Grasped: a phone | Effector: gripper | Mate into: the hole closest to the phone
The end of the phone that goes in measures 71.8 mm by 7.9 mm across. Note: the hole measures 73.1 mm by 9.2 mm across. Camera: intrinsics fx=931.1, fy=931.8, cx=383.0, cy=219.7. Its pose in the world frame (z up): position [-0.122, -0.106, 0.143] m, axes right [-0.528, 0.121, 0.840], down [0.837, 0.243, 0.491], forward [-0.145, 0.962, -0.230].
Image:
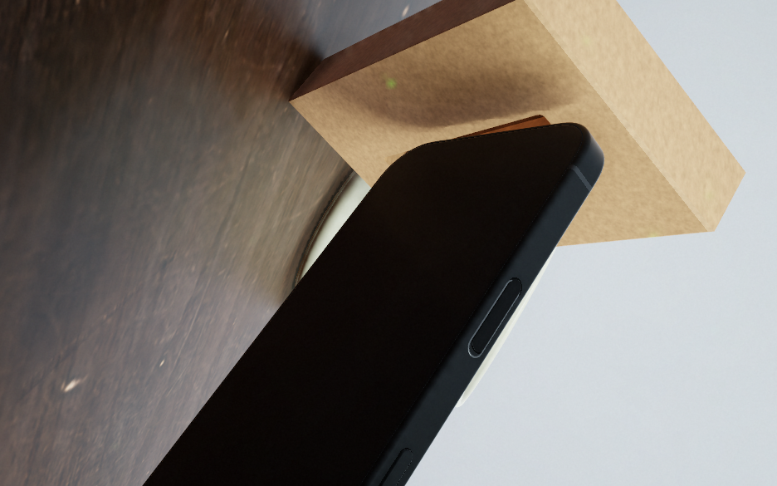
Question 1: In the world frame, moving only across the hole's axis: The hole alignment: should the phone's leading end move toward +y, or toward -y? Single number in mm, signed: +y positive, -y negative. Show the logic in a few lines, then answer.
Move to the right ≈ -6.8 mm, along [0.06, 0.20, 0.98]
Move further from the camera ≈ 27.5 mm, along [0.28, 0.94, -0.21]
y: -6.8 × 0.2 + 27.5 × 0.94 = 24.5 mm
=> 24.5

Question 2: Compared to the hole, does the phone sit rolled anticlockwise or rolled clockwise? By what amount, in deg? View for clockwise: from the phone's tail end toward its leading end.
5° clockwise

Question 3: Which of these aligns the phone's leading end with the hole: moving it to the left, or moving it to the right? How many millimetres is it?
6.8 mm left

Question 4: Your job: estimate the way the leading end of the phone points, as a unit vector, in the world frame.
[-0.96, 0.29, 0.00]

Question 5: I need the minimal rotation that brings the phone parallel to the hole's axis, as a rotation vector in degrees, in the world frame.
[0, 0, 0]

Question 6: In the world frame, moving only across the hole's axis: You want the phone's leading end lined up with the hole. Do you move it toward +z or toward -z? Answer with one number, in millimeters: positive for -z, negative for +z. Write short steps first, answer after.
Move to the right ≈ -6.8 mm, along [0.06, 0.20, 0.98]
Move further from the camera ≈ 27.5 mm, along [0.28, 0.94, -0.21]
z: -6.8 × 0.98 + 27.5 × -0.21 = -12.4 mm
=> 12.4

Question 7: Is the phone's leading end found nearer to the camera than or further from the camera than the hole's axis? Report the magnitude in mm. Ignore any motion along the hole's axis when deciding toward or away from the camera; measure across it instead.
27.5 mm nearer

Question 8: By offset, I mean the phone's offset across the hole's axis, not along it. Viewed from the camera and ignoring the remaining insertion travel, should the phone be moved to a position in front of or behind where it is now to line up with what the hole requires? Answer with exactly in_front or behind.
behind
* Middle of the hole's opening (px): (463, 150)
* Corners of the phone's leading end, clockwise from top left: (418, 141), (582, 116), (600, 142), (435, 162)
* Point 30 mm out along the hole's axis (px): (405, 230)
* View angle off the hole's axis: 59°
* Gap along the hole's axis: 8.4 mm
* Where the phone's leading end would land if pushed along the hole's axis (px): (517, 118)
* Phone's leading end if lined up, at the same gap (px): (447, 171)
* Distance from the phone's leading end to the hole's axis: 28.3 mm
